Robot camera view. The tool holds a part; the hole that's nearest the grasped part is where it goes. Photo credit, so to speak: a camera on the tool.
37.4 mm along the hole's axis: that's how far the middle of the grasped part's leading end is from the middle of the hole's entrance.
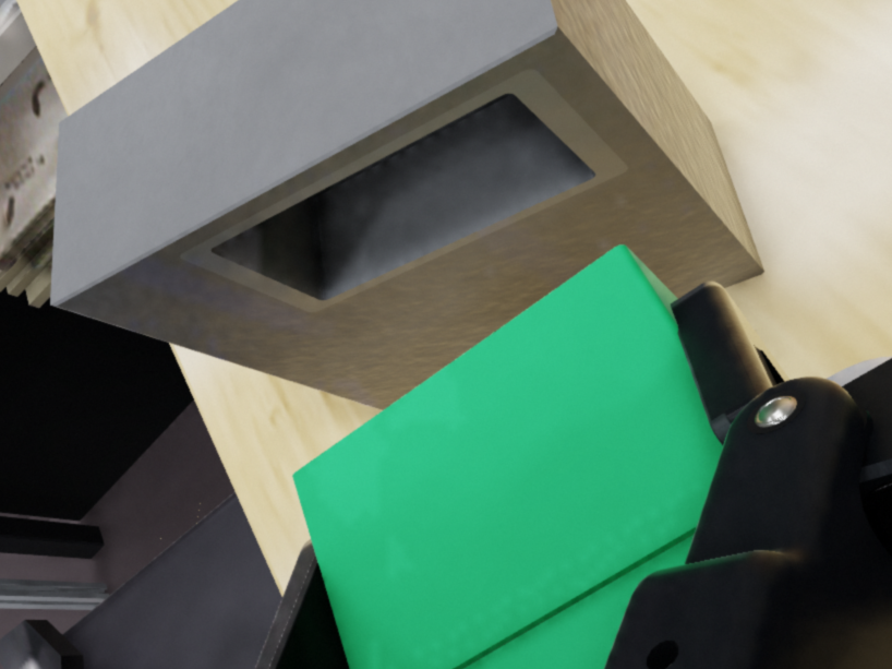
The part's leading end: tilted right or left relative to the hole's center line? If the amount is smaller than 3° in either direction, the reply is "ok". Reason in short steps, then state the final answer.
Leading end at (495, 392)
30 mm back along its center line: (577, 565)
If it were straight, that would be at (532, 586)
The difference has a component of 46.3 px right
At about 6.99 px/mm, that's 46.3 / 6.99 = 6.6 mm
Its rear end leans asin(6.6 / 30) = 13° that way, so its leading end points left
Answer: Left
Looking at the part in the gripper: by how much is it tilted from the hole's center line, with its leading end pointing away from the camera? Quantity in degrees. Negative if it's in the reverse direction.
9
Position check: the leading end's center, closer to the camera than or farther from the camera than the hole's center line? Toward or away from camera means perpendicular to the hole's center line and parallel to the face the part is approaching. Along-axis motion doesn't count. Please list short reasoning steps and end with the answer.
Leading end at (495, 392), hole at (401, 213)
Gap along the axis ≈ 37.4 mm
Pushed straight in, it lands at (457, 196)
Its miss has a component of 7.5 px closer to the camera
Scale that way ≈ 2.89 px/mm
Offset = 7.5 / 2.89 = 2.6 mm
Answer: Closer
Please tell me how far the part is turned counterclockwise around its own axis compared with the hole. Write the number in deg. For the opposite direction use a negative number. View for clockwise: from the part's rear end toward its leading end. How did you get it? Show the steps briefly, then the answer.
Across its leading end, its midline runs from (348, 491) to (660, 280)
Matched to the hole, that would run from (352, 492) to (657, 277)
So it's rolled about 2° clockwise
Answer: -2
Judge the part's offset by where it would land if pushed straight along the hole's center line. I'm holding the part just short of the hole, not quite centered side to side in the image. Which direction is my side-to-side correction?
Leftward.
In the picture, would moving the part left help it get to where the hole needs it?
Yes
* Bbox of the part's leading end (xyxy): [288, 241, 691, 505]
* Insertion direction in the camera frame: [-0.15, -0.88, 0.45]
